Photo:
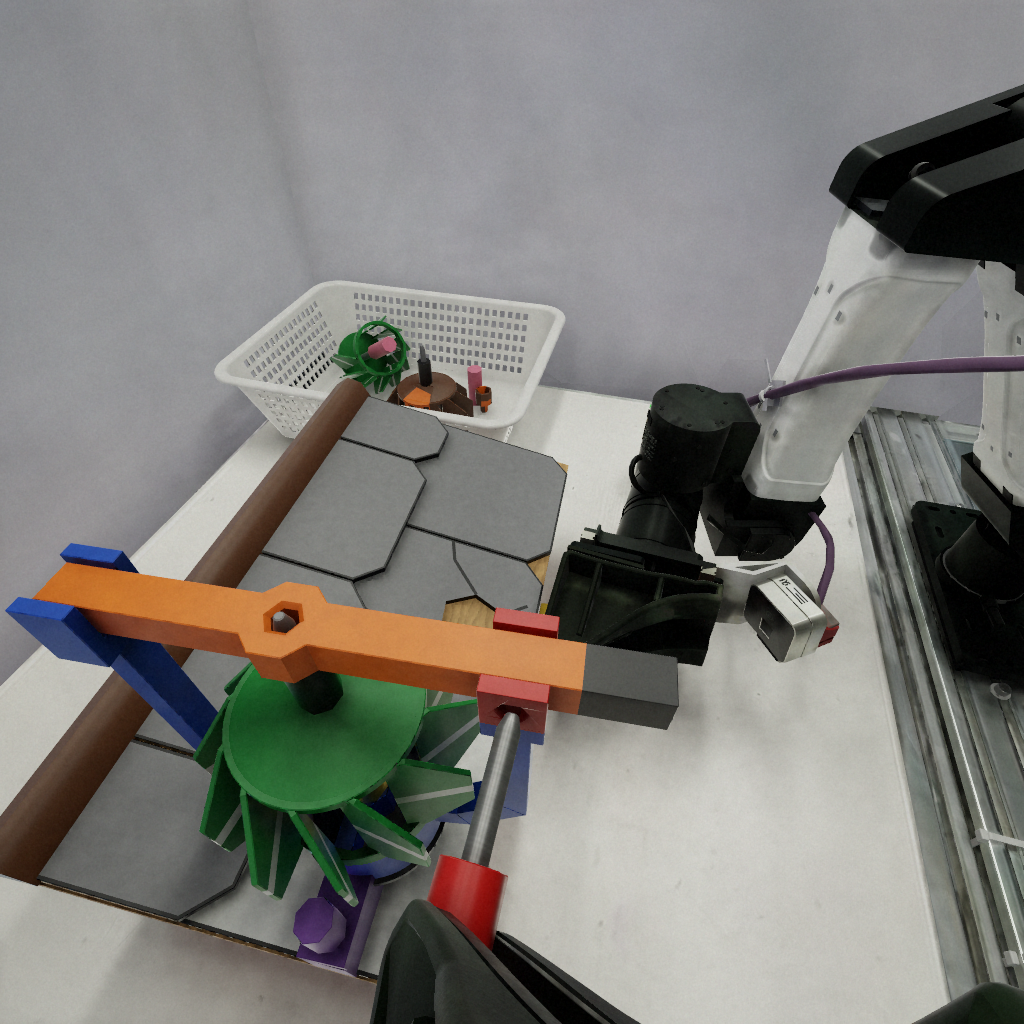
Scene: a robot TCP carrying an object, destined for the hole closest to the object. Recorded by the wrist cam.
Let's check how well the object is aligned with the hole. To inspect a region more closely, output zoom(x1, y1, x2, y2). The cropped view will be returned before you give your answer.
zoom(410, 600, 650, 840)
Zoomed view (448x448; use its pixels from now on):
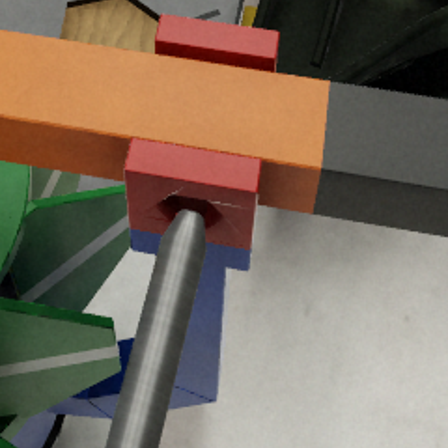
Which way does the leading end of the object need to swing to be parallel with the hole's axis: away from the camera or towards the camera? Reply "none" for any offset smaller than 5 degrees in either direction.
away
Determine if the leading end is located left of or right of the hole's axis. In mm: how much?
0.4 mm right
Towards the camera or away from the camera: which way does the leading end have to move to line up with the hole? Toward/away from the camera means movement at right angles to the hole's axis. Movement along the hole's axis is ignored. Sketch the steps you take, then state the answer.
Leading end at (191, 213), hole at (189, 211)
Gap along the axis ≈ 3.7 mm
Pushed straight in, it lands at (196, 187)
Its miss has a component of 25.3 px towards the camera
Scale that way ≈ 3.26 px/mm
Offset = 25.3 / 3.26 = 7.8 mm
=> away
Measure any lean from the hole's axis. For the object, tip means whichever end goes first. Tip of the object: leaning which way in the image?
Right
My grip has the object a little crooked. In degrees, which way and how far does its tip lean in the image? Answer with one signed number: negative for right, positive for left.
-4°
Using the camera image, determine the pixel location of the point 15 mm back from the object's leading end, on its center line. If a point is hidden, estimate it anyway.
(160, 335)
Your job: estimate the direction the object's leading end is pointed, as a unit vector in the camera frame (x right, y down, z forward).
[0.25, -0.78, 0.56]
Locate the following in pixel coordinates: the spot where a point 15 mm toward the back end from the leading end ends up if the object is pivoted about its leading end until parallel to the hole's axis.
(169, 332)
